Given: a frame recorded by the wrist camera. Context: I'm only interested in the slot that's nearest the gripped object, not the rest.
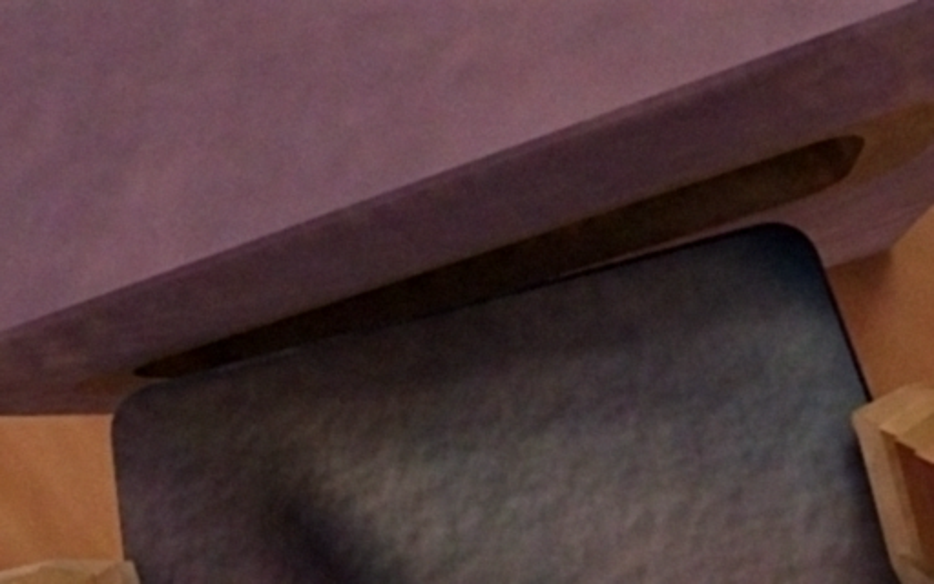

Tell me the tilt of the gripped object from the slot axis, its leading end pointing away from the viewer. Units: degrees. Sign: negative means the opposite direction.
4
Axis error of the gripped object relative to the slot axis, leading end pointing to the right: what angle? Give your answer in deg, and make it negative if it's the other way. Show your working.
Leading end at (451, 316)
20 mm back along its center line: (491, 488)
If it were straight, that would be at (495, 487)
The difference has a component of 3.0 px to the left
At about 9.07 px/mm, that's 3.0 / 9.07 = 0.3 mm
Its rear end leans asin(0.3 / 20) = 1° that way, so its leading end points to the right
Final answer: 1
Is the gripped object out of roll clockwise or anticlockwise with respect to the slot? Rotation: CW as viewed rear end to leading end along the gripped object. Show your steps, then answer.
Across its leading end, its midline runs from (140, 398) to (781, 229)
Matched to the slot, that would run from (173, 404) to (788, 208)
So it's rolled about 11° clockwise
Final answer: clockwise
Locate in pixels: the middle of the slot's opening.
(478, 280)
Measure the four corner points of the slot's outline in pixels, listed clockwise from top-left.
(110, 375), (874, 123), (844, 185), (223, 381)
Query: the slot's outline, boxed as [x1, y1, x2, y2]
[110, 123, 874, 381]
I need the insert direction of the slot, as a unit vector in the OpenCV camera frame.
[-0.25, -0.95, 0.20]
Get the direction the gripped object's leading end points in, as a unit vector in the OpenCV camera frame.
[-0.23, -0.93, 0.28]
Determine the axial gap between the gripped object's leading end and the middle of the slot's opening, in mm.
3.3
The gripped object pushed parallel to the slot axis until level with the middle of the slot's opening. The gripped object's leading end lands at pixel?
(444, 289)
